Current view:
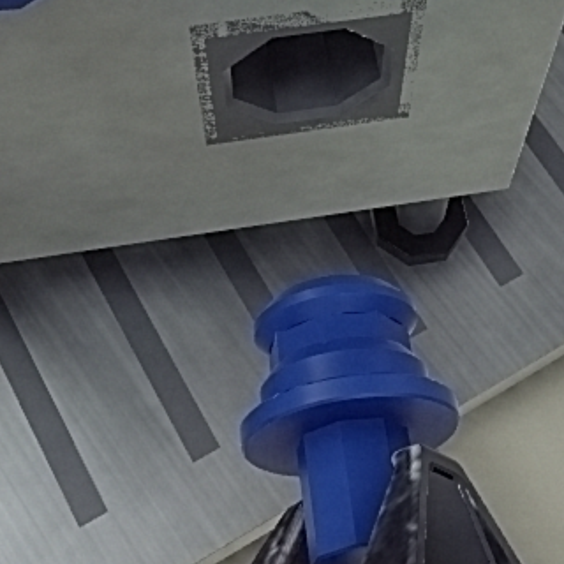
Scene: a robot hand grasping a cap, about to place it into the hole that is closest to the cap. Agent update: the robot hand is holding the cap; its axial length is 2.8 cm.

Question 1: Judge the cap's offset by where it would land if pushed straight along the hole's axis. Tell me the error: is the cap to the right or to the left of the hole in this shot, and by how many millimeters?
To the left, 2 millimeters
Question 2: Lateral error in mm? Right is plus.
-2 mm
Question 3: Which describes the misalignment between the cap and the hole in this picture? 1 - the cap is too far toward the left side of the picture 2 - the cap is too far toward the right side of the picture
1
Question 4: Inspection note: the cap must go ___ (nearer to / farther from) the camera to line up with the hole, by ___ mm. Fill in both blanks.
Farther from, 1 mm
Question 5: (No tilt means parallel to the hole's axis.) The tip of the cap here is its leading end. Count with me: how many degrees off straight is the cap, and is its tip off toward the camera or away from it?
6 degrees, away from the camera.
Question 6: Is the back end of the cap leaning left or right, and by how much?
Left, 2°
